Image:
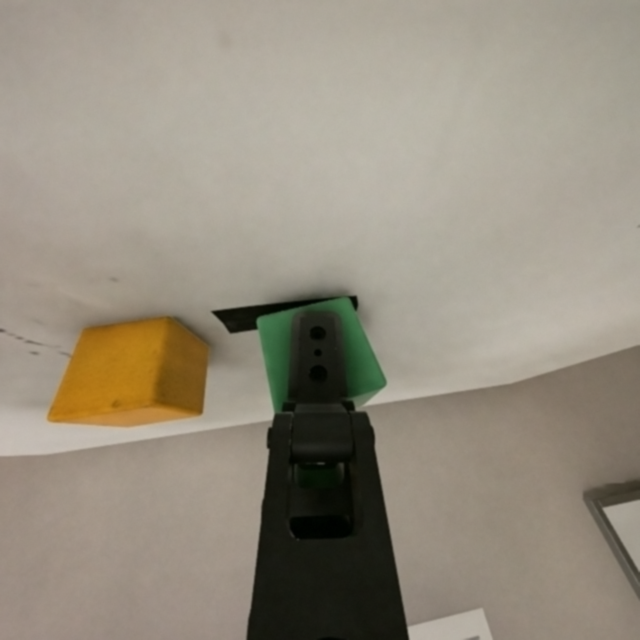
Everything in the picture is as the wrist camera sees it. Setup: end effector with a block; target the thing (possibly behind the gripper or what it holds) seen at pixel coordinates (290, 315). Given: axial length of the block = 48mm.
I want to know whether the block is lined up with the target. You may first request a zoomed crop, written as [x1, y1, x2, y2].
[110, 110, 490, 490]
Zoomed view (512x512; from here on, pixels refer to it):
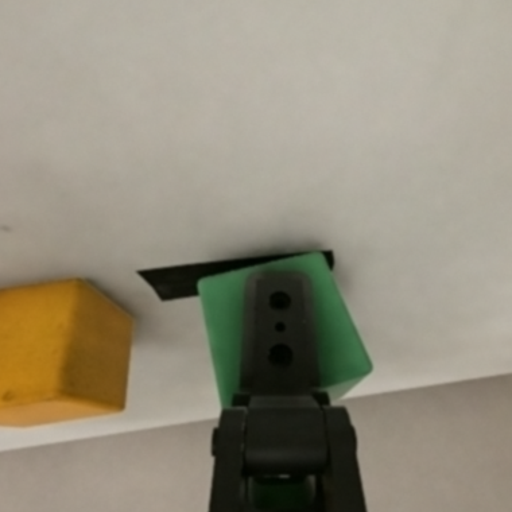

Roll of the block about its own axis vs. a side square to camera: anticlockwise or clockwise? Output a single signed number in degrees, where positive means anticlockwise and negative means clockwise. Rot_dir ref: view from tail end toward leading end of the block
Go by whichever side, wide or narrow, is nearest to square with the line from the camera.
-7
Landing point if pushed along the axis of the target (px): [259, 268]
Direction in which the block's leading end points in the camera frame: [-0.29, -0.83, 0.47]

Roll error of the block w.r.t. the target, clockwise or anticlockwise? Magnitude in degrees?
1 degree clockwise

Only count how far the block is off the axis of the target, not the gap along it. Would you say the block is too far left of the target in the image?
No

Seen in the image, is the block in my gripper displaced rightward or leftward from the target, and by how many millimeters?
Rightward, 7.6 mm

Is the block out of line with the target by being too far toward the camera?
Yes

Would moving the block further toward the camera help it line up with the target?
No
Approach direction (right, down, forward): [-0.14, -0.87, 0.48]
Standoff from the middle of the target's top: 12.6 mm
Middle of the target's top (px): [243, 276]
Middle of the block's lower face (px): [262, 292]

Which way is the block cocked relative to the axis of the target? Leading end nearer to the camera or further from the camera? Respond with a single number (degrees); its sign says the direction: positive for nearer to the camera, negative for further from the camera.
-1
